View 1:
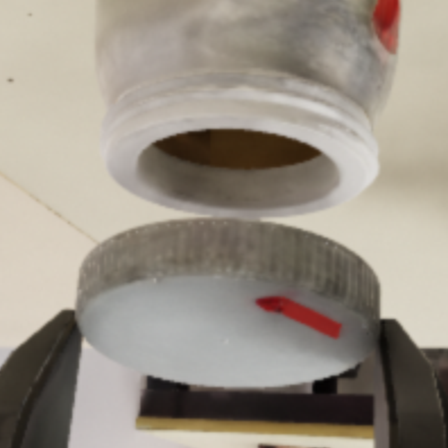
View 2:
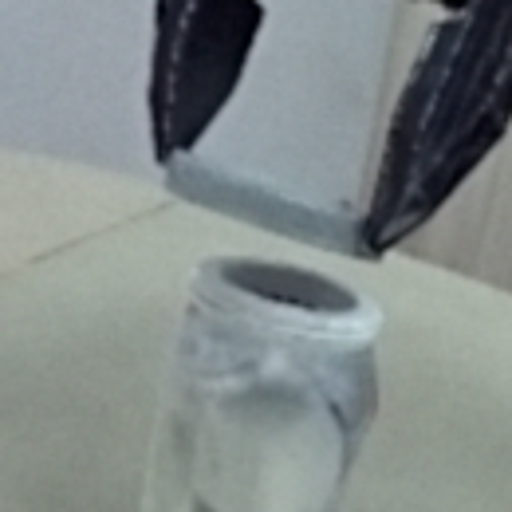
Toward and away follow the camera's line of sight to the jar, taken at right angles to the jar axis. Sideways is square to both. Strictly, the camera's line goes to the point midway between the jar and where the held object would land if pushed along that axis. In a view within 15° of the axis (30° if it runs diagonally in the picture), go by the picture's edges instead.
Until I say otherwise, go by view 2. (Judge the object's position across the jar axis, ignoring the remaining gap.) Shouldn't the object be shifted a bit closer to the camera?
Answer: No

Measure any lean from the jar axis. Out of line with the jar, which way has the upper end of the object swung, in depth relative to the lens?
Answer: Away from the lens

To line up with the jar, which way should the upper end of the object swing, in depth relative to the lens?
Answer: Toward the lens

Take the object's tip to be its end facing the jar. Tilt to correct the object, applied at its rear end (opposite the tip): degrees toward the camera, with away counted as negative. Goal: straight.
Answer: 8°

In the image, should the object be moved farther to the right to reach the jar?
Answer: Yes

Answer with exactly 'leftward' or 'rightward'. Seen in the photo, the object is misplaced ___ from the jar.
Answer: leftward

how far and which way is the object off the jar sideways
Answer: 6 mm left

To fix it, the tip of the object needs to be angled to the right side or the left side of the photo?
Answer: It needs to be angled to the right side.

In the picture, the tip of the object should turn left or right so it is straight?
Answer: right

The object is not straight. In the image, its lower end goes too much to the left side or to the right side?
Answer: left
